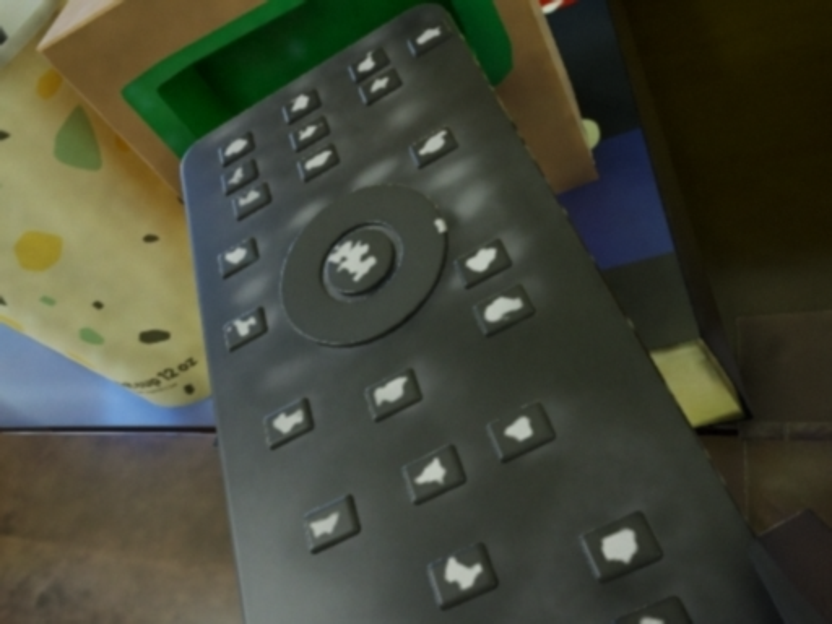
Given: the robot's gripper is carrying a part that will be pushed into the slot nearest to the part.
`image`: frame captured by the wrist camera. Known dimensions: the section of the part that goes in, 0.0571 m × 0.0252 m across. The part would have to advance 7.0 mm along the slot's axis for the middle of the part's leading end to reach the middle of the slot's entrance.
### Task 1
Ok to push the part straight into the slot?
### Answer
Not yet. Tilt the part's rear end 16 degrees left, pivoting on its leading end. Move the part 0.35 cm left and 0.29 cm toward the camera. Then push it straight in.
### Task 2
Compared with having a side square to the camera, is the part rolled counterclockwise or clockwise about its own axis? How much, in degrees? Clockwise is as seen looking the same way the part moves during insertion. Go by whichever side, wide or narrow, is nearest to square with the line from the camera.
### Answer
Counterclockwise, 15 degrees
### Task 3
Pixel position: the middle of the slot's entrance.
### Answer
[317, 80]
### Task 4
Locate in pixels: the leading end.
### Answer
[331, 115]
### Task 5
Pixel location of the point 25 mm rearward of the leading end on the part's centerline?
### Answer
[361, 201]
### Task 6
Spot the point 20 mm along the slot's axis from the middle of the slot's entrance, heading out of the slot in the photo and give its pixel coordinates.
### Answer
[308, 138]
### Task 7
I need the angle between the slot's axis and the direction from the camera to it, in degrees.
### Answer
31 degrees
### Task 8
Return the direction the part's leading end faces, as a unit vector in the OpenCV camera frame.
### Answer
[-0.28, -0.77, 0.58]
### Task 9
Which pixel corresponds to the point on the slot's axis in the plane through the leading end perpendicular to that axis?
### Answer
[314, 99]
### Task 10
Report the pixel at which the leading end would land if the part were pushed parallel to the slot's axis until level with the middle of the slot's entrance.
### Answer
[333, 96]
